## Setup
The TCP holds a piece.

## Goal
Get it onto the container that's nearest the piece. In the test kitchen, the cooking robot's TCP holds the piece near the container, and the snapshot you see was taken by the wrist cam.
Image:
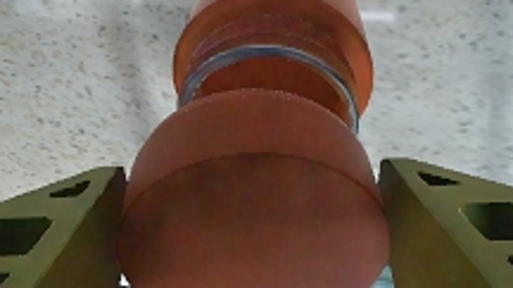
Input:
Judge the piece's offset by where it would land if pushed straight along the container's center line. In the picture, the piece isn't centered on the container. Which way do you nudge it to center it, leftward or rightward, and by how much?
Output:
Rightward, 2 mm
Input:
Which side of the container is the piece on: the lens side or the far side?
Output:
the far side
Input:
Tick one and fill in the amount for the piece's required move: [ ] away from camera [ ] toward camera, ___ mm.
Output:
Toward camera, 9 mm
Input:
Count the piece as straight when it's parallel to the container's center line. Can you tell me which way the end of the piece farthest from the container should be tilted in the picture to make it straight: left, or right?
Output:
Left
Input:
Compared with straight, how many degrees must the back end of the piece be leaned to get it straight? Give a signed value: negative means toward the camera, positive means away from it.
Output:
+2°
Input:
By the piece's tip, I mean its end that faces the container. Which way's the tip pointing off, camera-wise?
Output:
Away from the camera.
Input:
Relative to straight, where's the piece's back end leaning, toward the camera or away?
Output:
It's leaning toward the camera.
